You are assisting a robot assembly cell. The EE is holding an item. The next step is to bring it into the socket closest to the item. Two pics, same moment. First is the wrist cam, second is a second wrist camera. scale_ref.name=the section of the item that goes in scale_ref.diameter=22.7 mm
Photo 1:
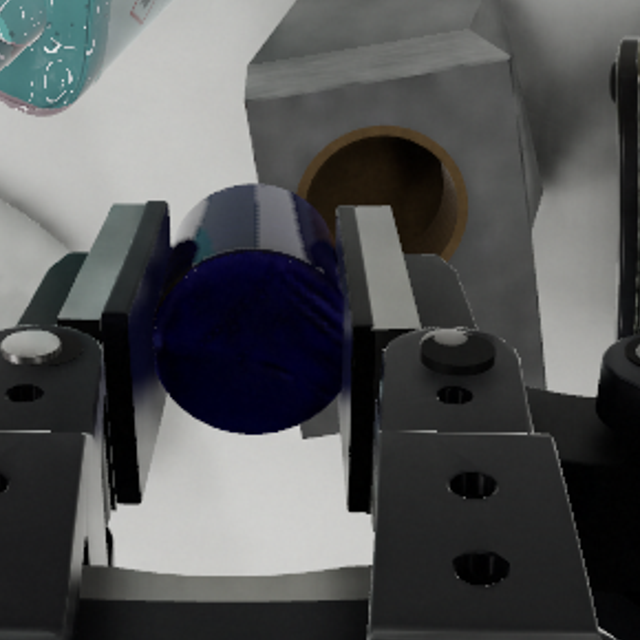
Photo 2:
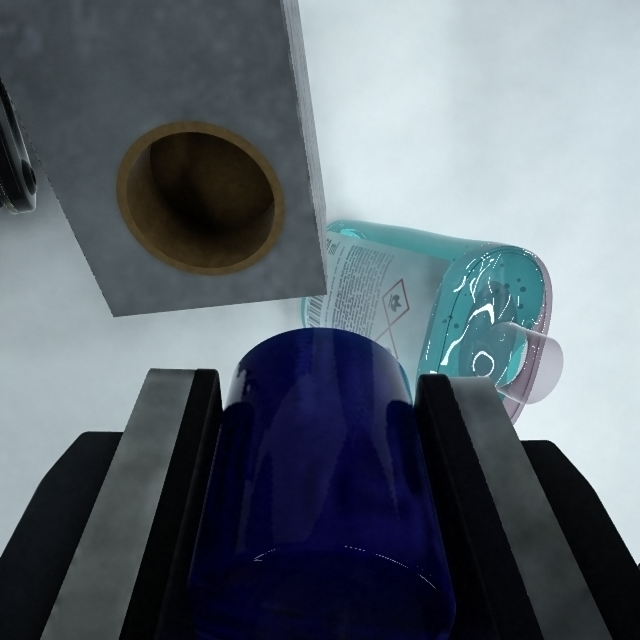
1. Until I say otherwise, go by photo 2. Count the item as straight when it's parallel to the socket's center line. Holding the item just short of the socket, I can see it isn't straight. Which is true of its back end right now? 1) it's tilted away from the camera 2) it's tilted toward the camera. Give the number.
2
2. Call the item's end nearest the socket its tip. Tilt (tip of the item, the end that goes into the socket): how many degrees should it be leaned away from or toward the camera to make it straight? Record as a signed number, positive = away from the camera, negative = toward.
-2°
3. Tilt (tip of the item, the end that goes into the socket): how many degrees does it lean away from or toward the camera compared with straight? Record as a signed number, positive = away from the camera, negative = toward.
2°
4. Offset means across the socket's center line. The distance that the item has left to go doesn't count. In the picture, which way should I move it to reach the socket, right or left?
left
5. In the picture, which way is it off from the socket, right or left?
right
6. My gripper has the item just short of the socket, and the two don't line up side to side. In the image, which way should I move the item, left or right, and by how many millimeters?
Left, 22 mm
